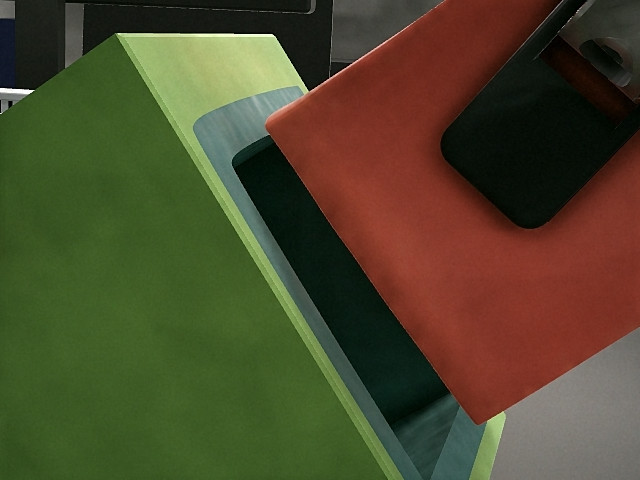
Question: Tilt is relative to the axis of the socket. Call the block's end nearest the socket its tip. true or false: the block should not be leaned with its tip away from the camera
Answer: false
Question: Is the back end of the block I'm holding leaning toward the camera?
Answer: No.
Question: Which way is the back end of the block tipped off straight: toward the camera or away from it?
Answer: The back end is tipped away from the camera.
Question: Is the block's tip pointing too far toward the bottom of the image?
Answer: Yes
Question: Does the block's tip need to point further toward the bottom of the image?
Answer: No
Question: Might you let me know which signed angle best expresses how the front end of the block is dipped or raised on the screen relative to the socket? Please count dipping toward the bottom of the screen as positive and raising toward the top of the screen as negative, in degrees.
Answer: +4°
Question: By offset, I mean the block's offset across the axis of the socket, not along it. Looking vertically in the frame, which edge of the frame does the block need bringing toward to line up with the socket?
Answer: The bottom edge
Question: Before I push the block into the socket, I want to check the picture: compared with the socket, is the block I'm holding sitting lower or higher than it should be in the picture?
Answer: higher
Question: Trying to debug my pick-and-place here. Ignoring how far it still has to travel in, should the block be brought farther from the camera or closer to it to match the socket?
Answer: Closer
